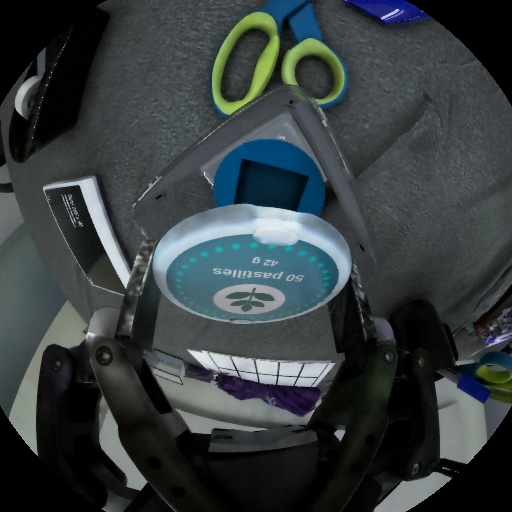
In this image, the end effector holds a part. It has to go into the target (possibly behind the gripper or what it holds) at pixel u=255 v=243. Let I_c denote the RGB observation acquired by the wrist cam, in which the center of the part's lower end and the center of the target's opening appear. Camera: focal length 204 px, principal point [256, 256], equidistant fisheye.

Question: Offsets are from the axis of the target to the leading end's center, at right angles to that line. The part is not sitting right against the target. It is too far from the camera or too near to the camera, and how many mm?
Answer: Too far from the camera, by 5 mm.

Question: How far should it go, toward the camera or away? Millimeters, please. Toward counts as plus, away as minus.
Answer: +5 mm

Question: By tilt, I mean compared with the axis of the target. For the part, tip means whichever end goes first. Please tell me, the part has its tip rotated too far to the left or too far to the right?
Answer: Too far to the left.

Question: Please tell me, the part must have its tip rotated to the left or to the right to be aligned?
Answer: To the right.

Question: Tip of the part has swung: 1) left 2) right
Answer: 1

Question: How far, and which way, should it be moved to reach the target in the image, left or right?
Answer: 2 mm left

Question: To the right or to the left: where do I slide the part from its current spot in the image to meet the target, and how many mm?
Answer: To the left, 2 mm

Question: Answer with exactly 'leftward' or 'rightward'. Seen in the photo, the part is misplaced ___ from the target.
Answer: rightward

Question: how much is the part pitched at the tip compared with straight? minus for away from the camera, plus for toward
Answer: +10°

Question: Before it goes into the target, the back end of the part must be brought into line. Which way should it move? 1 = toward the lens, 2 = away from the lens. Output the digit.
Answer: 1

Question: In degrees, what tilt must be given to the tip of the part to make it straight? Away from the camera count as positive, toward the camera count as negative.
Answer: +10°
